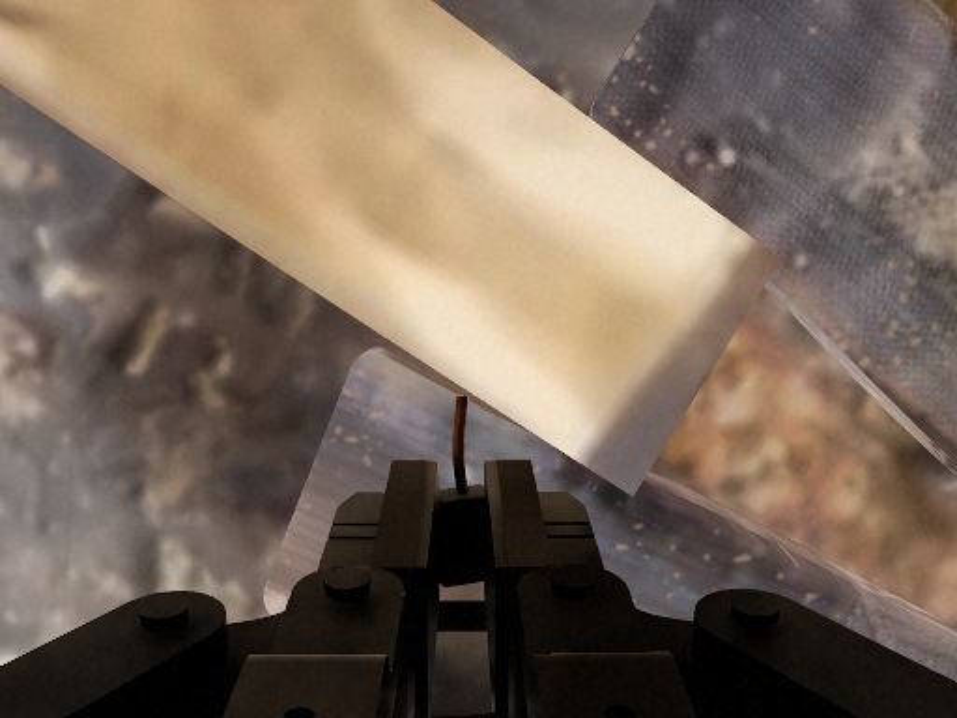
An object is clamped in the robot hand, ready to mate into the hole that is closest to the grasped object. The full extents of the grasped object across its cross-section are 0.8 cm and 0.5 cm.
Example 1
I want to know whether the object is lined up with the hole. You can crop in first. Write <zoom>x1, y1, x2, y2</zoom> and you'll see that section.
<zoom>310, 348, 680, 718</zoom>
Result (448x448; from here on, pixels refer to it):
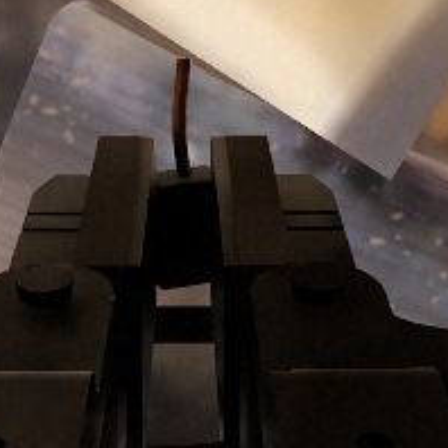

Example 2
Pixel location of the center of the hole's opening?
(176, 324)

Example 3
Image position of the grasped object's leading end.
(185, 278)

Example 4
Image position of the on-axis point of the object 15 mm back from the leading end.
(184, 167)

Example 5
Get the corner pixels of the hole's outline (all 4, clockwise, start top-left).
(134, 306), (220, 305), (220, 343), (131, 343)

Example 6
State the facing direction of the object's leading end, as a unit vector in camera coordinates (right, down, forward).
[0.00, 0.96, 0.28]

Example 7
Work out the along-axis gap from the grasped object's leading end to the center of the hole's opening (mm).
6.8 mm

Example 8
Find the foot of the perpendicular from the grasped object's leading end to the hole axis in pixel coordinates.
(175, 278)

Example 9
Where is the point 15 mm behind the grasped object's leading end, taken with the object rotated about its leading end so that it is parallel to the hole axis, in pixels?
(183, 172)

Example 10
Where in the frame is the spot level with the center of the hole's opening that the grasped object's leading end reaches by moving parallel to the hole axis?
(185, 324)

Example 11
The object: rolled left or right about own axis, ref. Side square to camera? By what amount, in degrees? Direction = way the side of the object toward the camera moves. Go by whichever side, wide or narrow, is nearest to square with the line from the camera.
Right, 18.0°

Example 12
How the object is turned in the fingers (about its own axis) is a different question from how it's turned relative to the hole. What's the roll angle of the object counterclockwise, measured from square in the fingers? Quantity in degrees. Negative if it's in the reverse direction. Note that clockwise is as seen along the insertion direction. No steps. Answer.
18.0

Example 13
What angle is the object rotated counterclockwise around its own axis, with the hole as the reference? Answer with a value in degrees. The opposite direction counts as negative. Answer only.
19.0

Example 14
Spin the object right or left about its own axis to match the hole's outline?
Left

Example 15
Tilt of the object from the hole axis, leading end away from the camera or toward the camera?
Toward

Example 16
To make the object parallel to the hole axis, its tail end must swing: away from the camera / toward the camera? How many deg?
Toward, 5.2°

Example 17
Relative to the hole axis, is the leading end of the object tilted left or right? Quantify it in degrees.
Left, 0.7°

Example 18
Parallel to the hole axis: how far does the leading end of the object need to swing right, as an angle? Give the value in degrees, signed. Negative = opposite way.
0.7
